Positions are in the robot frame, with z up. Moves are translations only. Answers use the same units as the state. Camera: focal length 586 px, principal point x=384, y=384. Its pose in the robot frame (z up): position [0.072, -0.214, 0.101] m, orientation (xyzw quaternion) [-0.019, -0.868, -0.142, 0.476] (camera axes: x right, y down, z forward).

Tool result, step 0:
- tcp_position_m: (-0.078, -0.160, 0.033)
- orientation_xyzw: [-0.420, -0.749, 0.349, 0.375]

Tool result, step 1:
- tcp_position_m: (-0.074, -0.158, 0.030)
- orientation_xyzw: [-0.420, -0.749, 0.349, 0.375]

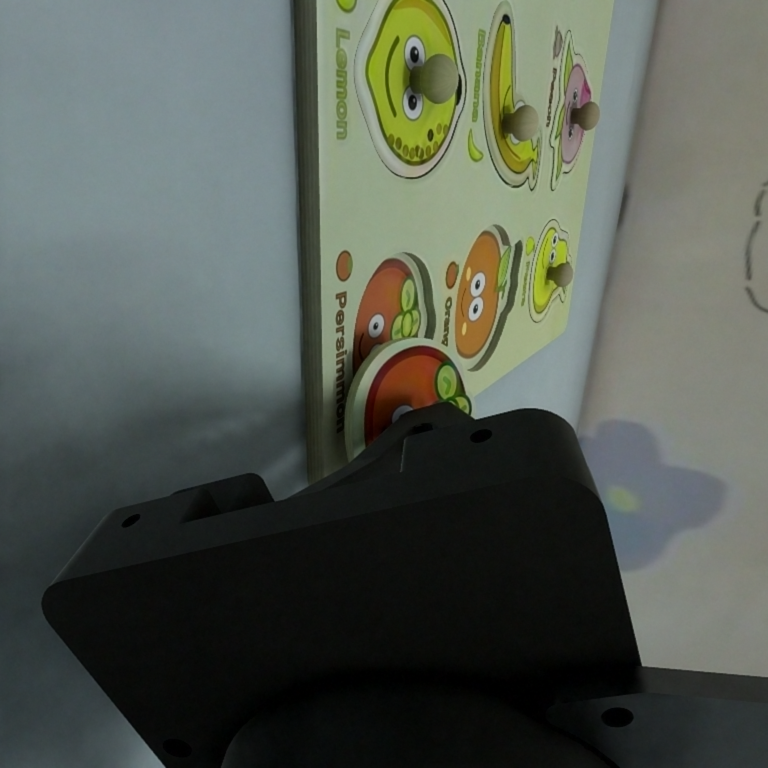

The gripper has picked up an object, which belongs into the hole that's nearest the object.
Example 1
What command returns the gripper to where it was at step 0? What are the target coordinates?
(-0.078, -0.160, 0.033)
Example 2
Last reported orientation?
[-0.420, -0.749, 0.349, 0.375]
